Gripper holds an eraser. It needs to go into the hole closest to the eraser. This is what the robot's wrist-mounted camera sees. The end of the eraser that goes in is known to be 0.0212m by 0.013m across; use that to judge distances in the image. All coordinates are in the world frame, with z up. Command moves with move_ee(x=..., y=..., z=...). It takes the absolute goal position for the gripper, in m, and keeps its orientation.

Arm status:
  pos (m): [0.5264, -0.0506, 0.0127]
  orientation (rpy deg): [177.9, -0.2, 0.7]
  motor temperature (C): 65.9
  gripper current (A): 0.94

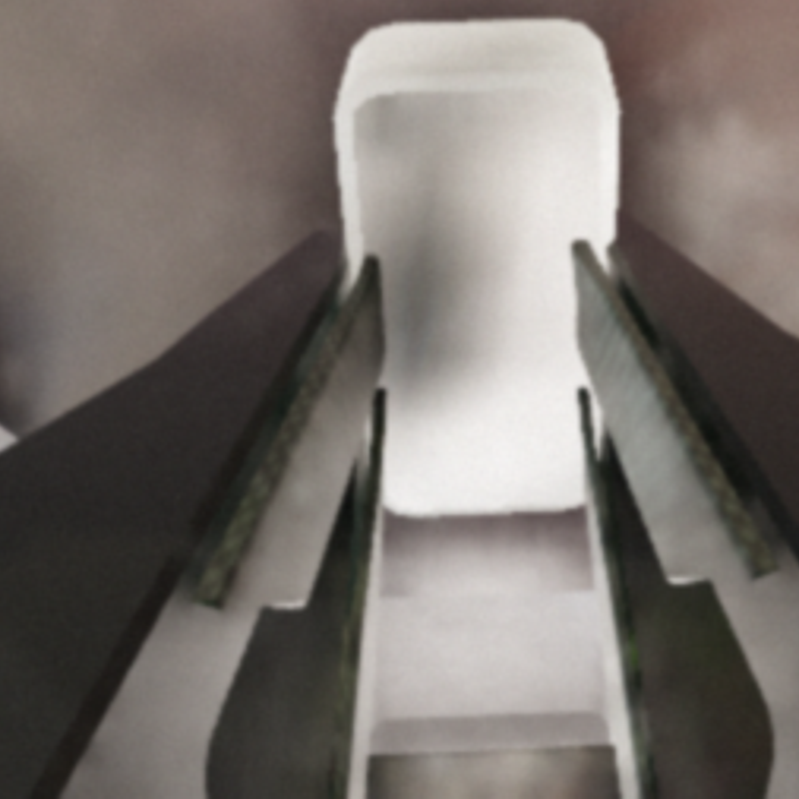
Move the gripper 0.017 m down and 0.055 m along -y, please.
move_ee(x=0.5264, y=-0.1056, z=-0.0043)
